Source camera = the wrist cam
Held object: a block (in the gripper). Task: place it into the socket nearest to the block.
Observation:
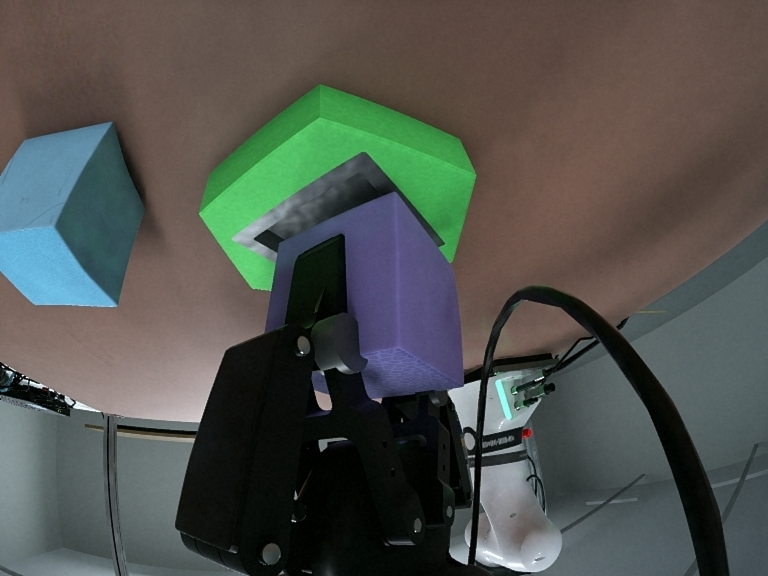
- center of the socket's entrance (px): [343, 239]
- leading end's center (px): [370, 255]
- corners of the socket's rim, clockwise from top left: [252, 238], [359, 171], [427, 243], [333, 284]
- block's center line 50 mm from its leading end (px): [367, 359]
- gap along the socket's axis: 13.3 mm
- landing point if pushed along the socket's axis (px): [367, 232]
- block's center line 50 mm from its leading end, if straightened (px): [385, 359]

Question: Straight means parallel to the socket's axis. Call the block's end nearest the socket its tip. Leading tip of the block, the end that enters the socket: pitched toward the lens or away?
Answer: Away

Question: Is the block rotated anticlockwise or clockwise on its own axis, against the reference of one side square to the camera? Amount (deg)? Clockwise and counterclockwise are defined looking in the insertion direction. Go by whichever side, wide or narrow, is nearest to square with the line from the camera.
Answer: anticlockwise, 33°

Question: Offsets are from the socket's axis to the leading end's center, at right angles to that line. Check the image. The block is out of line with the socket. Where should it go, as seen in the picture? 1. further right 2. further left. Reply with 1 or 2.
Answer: 2

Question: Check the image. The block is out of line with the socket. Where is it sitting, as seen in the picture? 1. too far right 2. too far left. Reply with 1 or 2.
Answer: 1

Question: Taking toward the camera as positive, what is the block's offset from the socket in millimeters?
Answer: 3.7 mm

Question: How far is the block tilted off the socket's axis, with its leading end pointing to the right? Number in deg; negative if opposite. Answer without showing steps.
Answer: 8

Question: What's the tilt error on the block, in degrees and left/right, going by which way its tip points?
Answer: 8° right
